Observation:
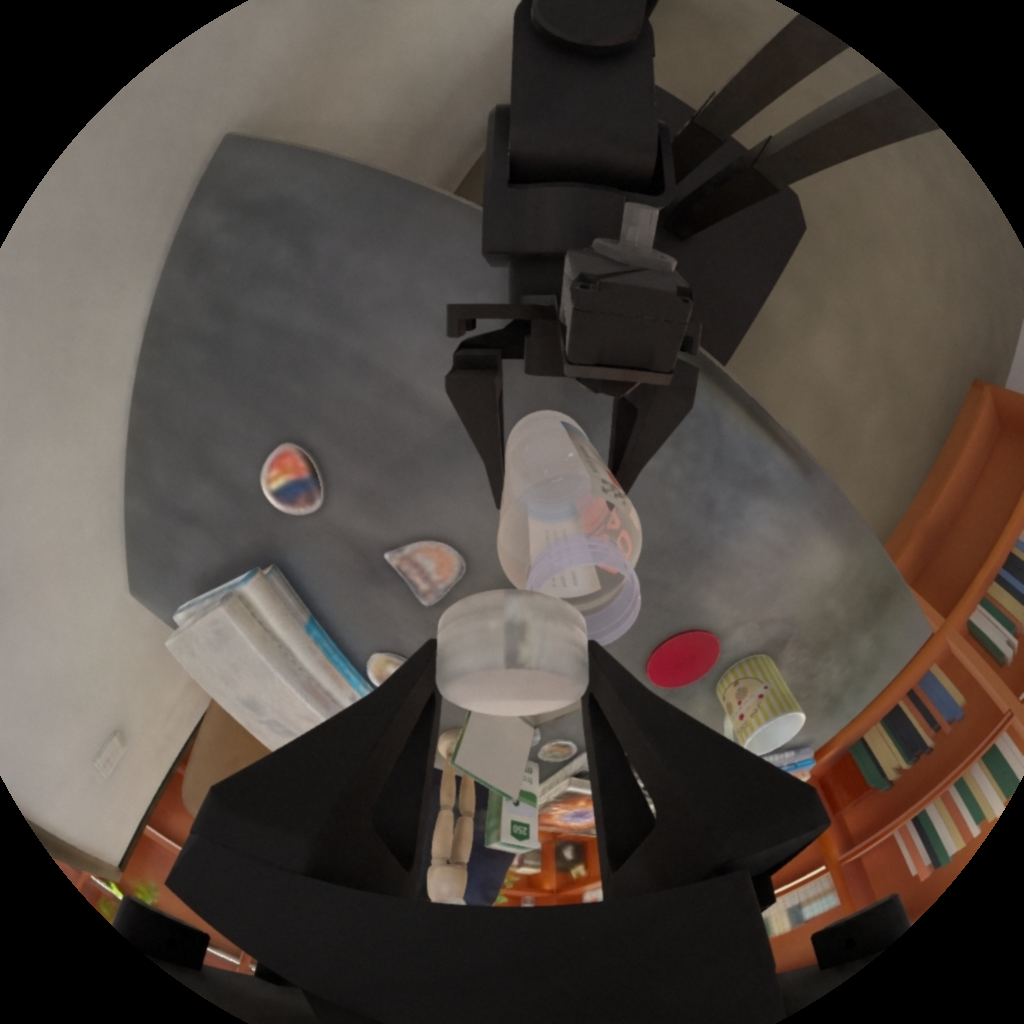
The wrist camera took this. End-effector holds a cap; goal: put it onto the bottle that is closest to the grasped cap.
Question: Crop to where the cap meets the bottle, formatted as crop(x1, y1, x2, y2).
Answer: crop(330, 400, 730, 800)
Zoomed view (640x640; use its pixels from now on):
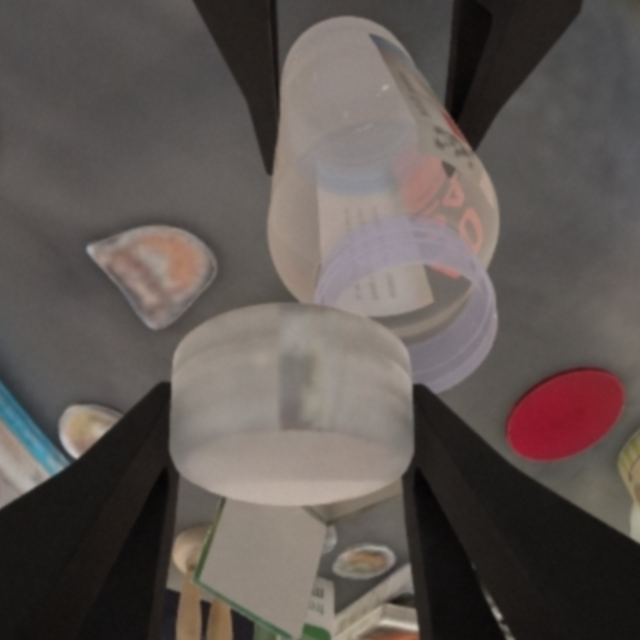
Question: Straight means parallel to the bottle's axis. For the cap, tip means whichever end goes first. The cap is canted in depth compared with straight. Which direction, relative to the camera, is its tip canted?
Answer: Toward the camera
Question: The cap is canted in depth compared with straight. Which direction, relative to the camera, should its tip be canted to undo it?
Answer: Away from the camera
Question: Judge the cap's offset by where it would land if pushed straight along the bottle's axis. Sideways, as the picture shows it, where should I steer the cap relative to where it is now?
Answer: Further right
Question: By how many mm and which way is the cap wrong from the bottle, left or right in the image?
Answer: 22.2 mm left
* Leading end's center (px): (291, 367)
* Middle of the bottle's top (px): (409, 336)
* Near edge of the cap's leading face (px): (273, 298)
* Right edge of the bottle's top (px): (498, 324)
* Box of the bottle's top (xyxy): [318, 259, 497, 402]
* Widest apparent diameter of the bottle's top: 182 px
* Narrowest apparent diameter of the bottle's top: 140 px
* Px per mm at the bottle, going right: 5.2
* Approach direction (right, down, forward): [0.02, -0.41, 0.91]
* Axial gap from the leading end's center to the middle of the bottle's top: 8.0 mm
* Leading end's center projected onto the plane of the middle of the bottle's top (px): (292, 339)
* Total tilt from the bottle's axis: 18 degrees
